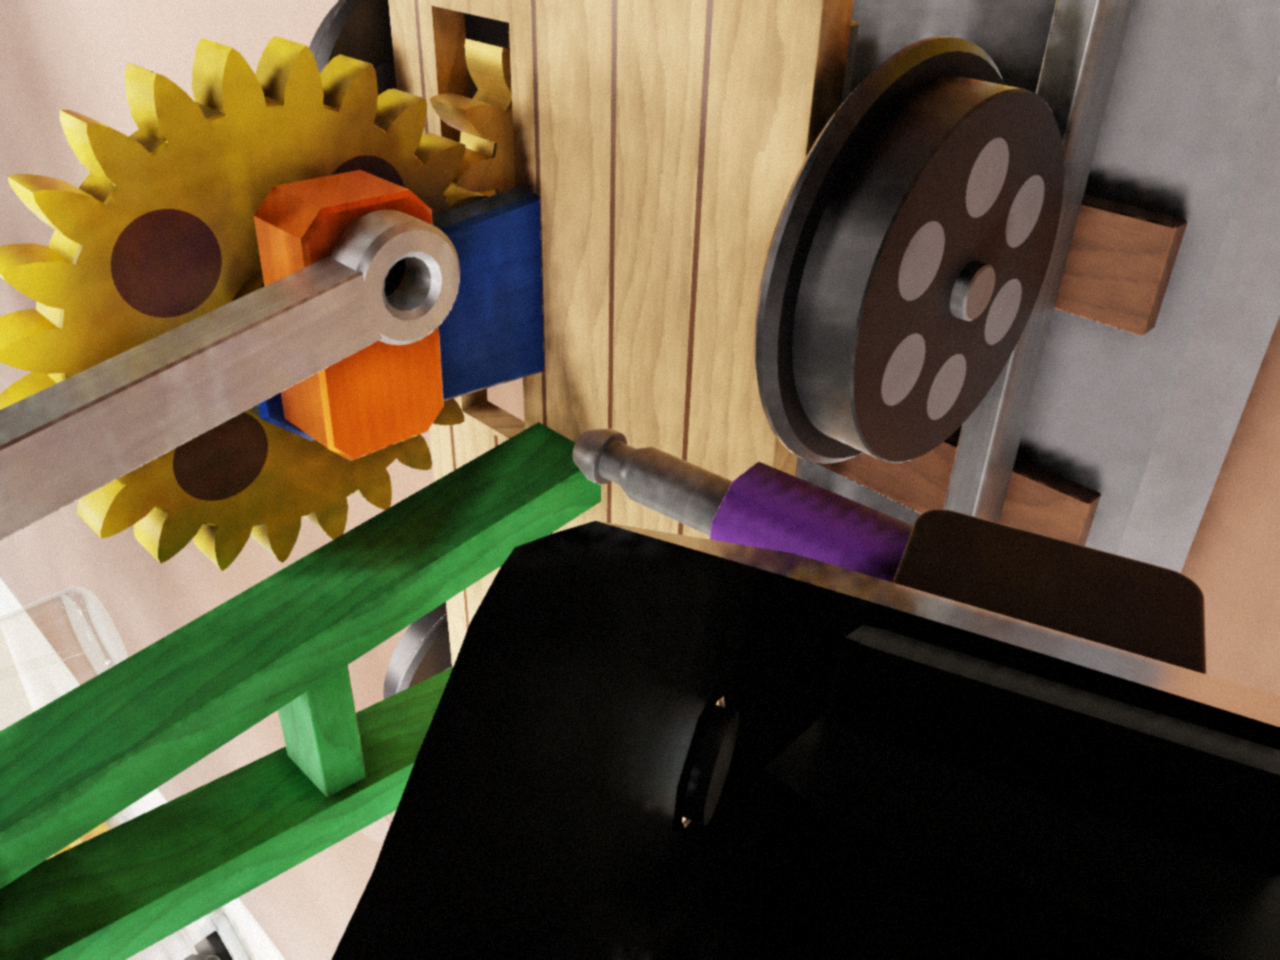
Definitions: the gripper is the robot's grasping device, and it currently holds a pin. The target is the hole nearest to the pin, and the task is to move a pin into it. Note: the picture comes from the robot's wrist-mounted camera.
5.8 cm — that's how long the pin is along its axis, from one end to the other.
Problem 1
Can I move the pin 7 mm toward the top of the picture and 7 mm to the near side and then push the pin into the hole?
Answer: Not yet. Swing the pin's back end 3 degrees toward the bottom of the picture and 7 degrees to the near side, pivoting on its leading end. Then make that move, and push it straight in.
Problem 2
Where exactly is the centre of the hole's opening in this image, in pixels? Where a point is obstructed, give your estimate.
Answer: [412, 286]
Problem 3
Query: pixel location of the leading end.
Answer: [583, 447]
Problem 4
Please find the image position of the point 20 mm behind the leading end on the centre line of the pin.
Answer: [740, 517]
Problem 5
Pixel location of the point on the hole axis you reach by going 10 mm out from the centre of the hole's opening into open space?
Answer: [464, 311]
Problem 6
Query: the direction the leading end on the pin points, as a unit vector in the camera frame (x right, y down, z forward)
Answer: [-0.80, -0.36, 0.47]
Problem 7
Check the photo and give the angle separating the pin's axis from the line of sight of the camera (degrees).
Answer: 58
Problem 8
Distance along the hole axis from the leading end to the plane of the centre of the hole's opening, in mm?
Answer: 28 mm
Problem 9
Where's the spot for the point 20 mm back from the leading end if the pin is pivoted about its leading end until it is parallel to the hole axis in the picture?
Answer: [725, 523]
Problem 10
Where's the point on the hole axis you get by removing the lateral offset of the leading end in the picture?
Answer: [575, 364]
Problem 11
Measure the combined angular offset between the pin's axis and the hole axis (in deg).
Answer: 8
